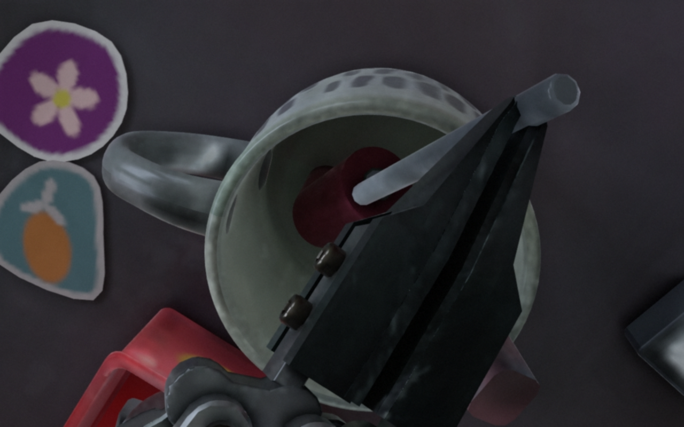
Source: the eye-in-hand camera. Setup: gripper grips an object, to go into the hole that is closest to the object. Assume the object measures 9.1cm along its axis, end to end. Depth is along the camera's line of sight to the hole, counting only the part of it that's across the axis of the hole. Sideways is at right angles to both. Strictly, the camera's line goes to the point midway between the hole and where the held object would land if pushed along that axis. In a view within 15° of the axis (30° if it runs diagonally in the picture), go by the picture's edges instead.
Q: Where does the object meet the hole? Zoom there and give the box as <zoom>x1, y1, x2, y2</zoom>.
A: <zoom>290, 140, 410, 260</zoom>
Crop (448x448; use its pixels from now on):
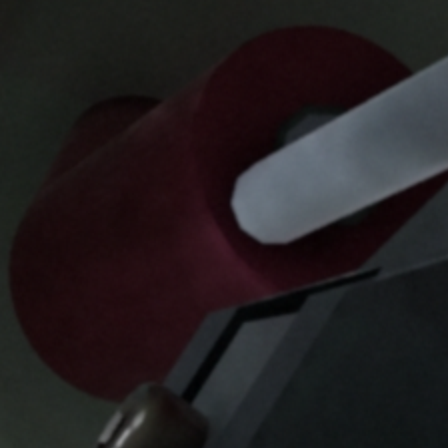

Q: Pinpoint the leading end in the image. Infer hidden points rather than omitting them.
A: x=267, y=205

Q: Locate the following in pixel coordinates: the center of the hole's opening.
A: x=330, y=164

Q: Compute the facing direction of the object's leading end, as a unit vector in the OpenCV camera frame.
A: [-0.34, 0.16, 0.93]

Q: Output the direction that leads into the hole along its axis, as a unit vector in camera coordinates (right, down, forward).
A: [-0.40, 0.22, 0.89]

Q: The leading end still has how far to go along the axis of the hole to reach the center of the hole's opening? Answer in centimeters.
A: 0.12 cm

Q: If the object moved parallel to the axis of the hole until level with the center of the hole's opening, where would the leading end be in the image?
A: x=261, y=208

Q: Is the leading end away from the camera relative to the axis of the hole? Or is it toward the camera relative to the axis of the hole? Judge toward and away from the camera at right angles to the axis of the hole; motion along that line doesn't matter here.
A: Toward

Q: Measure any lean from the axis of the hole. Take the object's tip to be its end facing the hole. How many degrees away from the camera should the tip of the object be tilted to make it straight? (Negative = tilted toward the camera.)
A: -5°

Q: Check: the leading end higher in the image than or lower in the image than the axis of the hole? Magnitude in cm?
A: 0.03 cm lower

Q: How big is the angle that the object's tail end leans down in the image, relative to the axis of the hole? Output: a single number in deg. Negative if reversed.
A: 1
